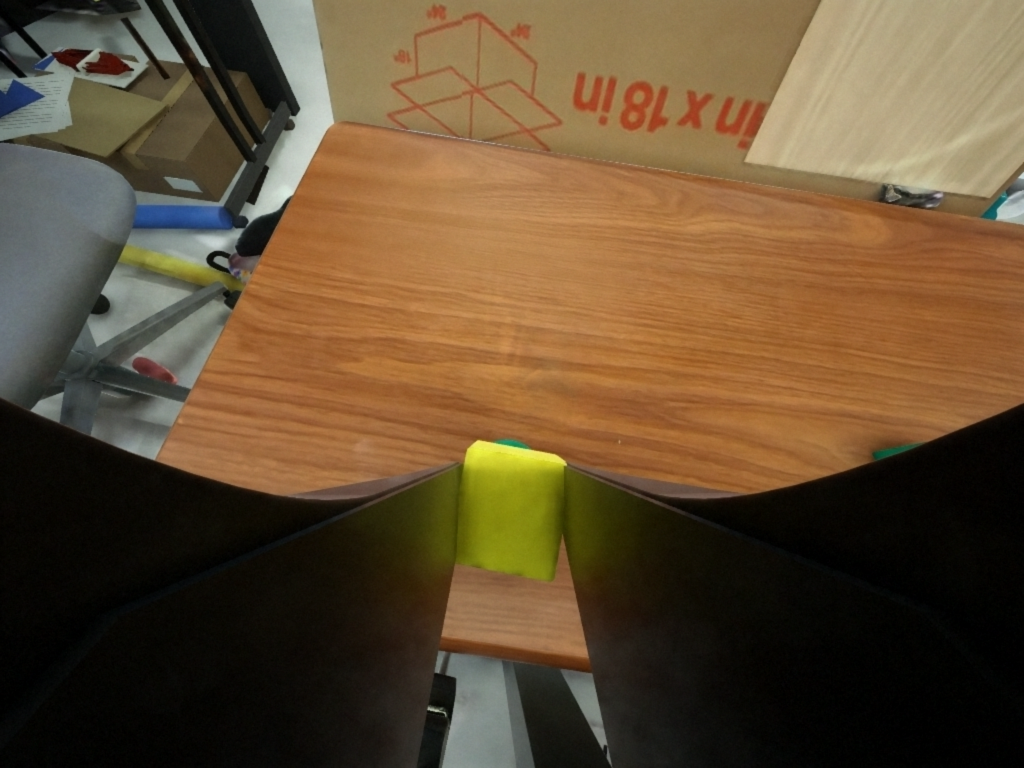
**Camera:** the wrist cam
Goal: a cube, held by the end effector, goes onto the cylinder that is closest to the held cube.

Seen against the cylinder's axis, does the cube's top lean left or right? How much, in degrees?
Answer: Left, 3 degrees
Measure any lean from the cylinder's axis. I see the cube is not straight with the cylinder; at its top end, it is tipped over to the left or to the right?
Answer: It is tipped to the left.
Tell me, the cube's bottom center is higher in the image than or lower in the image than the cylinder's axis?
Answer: Lower
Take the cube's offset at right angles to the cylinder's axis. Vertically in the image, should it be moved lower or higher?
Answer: Higher
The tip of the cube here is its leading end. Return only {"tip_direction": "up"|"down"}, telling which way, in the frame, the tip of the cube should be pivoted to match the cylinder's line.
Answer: {"tip_direction": "down"}
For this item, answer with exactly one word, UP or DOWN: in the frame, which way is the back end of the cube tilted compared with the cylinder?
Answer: DOWN
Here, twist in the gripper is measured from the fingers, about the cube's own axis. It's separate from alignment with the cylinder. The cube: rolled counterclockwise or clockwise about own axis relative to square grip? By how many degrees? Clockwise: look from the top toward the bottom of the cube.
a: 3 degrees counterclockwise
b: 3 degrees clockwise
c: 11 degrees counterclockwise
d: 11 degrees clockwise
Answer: d
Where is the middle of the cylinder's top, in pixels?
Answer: (506, 479)
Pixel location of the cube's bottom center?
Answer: (508, 490)
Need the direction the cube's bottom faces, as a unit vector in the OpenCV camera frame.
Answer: [-0.01, 0.09, 1.00]
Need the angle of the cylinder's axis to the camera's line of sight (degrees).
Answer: 7 degrees
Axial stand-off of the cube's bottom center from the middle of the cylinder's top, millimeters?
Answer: Unclear when looking along the axis: roughly 3 to 17 mm. A side view would help.
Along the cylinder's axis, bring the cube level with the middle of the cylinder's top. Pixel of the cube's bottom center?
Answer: (507, 492)
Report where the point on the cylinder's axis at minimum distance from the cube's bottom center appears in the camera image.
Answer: (507, 477)
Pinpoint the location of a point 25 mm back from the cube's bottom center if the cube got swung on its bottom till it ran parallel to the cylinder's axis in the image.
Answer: (513, 482)
